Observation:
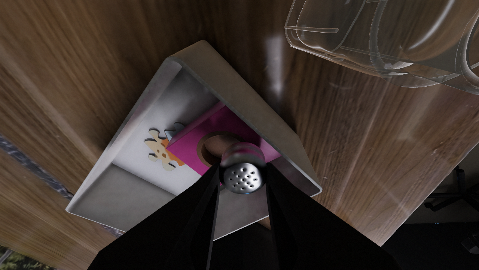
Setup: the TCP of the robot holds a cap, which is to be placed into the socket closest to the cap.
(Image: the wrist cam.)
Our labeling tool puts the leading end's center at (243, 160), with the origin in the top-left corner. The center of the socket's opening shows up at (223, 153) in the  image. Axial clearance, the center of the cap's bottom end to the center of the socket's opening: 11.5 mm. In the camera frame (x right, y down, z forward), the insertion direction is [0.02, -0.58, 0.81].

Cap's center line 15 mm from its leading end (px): (243, 173)
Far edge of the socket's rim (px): (222, 168)
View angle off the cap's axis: 35.8 degrees
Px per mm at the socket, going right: 1.2
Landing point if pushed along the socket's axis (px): (243, 150)
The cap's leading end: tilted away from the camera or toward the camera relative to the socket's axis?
Away
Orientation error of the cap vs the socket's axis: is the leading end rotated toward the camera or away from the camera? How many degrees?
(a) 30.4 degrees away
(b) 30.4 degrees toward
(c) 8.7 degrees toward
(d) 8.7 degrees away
d
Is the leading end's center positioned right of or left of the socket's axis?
Right
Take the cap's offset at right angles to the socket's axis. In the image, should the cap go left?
Yes
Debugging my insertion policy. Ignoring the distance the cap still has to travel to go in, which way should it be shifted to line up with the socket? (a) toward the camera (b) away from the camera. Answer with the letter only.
b
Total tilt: 8.7 degrees
